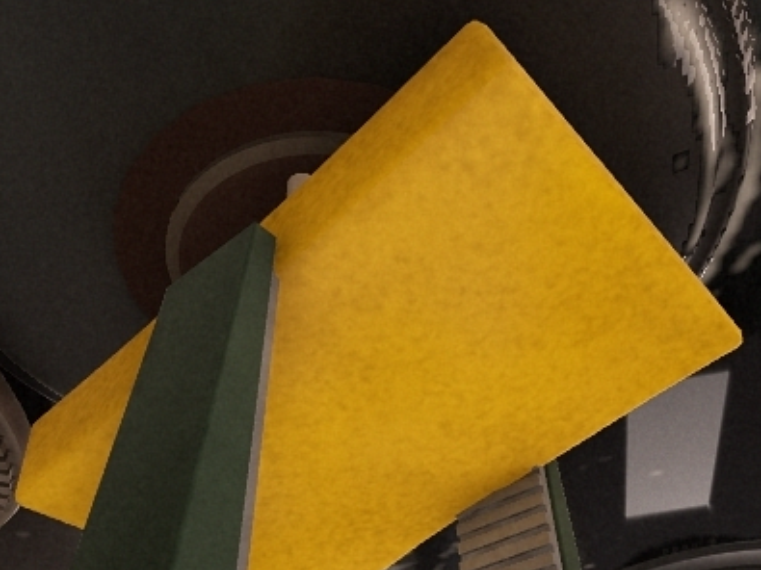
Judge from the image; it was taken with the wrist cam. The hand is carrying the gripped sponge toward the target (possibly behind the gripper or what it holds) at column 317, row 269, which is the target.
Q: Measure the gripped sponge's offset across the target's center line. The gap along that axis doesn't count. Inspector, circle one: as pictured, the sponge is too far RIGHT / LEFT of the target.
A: Right

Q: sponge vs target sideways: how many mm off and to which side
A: 11 mm, right

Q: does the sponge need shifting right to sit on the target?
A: no

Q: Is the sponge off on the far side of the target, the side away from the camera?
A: Yes

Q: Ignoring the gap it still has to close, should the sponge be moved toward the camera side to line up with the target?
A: Yes

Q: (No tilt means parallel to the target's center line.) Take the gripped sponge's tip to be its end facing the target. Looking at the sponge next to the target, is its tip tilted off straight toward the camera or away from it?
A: Its tip is tilted off away from the camera.

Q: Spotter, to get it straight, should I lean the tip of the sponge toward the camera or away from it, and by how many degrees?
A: Toward the camera, 5°

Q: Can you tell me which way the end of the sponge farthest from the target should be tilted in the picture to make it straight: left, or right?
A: Left

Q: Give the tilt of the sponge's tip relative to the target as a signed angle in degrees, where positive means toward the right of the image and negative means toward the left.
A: -6°

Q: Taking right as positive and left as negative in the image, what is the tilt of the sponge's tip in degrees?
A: -6°
